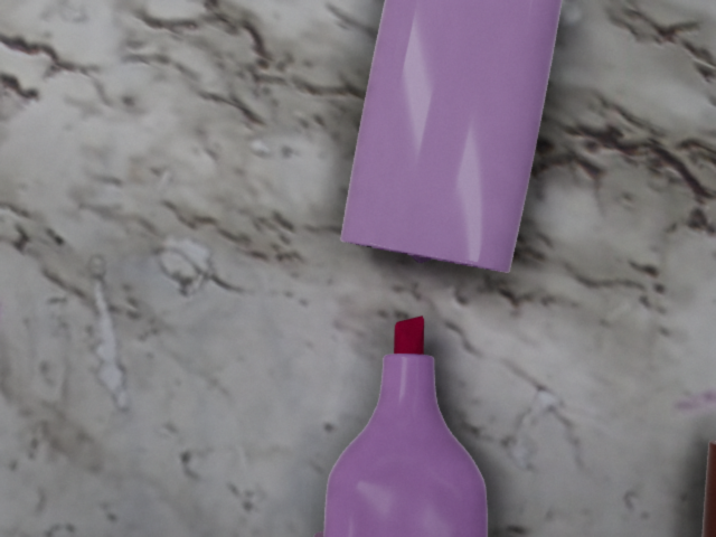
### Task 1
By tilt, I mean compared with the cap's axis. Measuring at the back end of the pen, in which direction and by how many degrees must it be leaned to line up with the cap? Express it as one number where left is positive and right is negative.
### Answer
+10°
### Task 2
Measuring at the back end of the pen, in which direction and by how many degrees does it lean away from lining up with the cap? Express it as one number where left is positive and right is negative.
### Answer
-10°
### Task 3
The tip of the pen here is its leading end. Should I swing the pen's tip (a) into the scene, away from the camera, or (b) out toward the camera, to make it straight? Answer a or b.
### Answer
b
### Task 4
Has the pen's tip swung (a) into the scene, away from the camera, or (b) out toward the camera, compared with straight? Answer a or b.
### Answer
a
